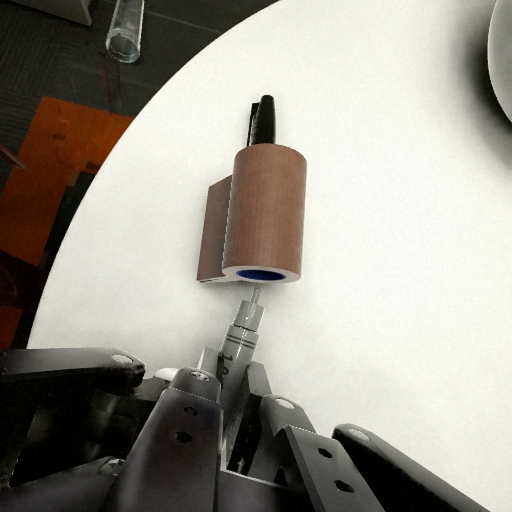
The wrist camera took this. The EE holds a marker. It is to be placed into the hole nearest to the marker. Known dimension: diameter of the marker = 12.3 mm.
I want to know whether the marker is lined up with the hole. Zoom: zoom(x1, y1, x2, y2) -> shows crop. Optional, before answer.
zoom(170, 230, 330, 390)
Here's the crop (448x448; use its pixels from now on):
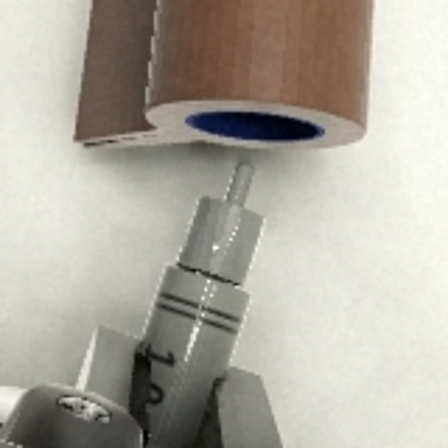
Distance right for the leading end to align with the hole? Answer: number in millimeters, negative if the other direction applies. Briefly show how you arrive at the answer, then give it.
Leading end at (247, 162), hole at (255, 127)
Gap along the axis ≈ 5.6 mm
Pushed straight in, it lands at (251, 123)
Its miss has a component of 4.4 px left
Scale that way ≈ 7.14 px/mm
Offset = 4.4 / 7.14 = 0.6 mm
=> 0.6
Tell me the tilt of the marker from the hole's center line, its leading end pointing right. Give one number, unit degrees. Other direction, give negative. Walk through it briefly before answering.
Leading end at (247, 162)
30 mm back along its center line: (175, 379)
If it were straight, that would be at (228, 391)
The difference has a component of 53.5 px left
At about 7.72 px/mm, that's 53.5 / 7.72 = 6.9 mm
Its rear end leans asin(6.9 / 30) = 13° that way, so its leading end points right
=> 13
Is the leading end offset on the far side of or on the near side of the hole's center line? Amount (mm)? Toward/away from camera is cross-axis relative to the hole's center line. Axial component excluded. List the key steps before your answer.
Leading end at (247, 162), hole at (255, 127)
Gap along the axis ≈ 5.6 mm
Pushed straight in, it lands at (251, 123)
Its miss has a component of 3.7 px to the near side
Scale that way ≈ 1.49 px/mm
Offset = 3.7 / 1.49 = 2.5 mm
=> 2.5 mm to the near side
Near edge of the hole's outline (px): (256, 113)
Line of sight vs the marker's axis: 80°
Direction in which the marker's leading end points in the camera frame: [0.31, -0.92, 0.25]
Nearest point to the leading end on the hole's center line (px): (251, 166)
